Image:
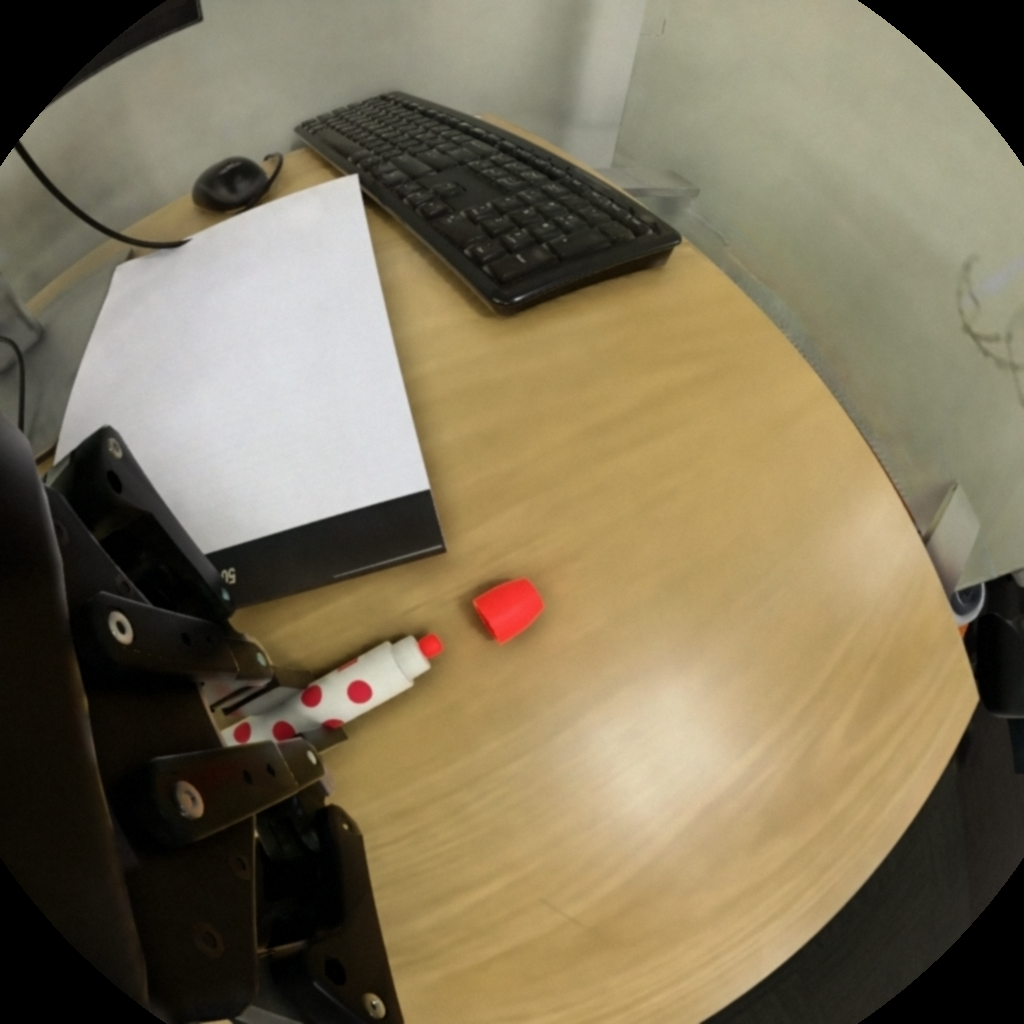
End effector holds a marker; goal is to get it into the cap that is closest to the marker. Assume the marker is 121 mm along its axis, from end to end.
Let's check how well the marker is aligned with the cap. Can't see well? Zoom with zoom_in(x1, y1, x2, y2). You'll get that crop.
zoom_in(270, 490, 510, 730)
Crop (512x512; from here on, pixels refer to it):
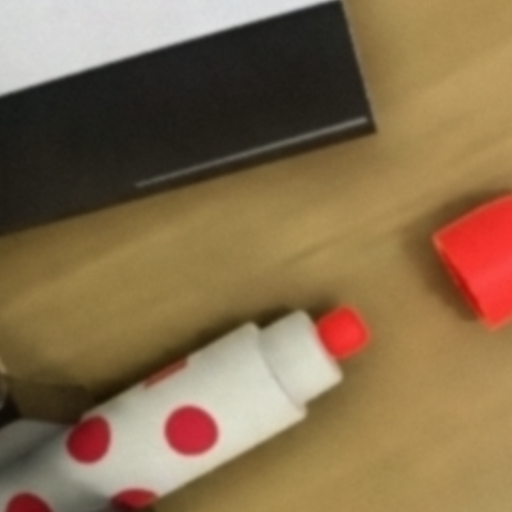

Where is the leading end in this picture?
(361, 321)

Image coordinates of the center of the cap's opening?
(462, 282)

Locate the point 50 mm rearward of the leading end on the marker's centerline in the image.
(95, 469)

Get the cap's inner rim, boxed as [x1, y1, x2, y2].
[439, 246, 485, 318]

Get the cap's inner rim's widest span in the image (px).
85 px

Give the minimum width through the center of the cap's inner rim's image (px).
7 px

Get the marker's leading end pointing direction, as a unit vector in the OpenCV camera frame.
[0.84, -0.48, 0.27]

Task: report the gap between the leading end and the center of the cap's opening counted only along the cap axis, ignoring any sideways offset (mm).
16 mm

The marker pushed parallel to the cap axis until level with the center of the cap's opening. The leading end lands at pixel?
(451, 267)

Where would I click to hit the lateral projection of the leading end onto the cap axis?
(371, 337)

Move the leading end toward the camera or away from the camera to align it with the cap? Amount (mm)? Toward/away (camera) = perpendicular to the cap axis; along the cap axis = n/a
Unclear from this view: probably between 9 mm toward and 7 mm away. I'd look again from closer, or from another side.
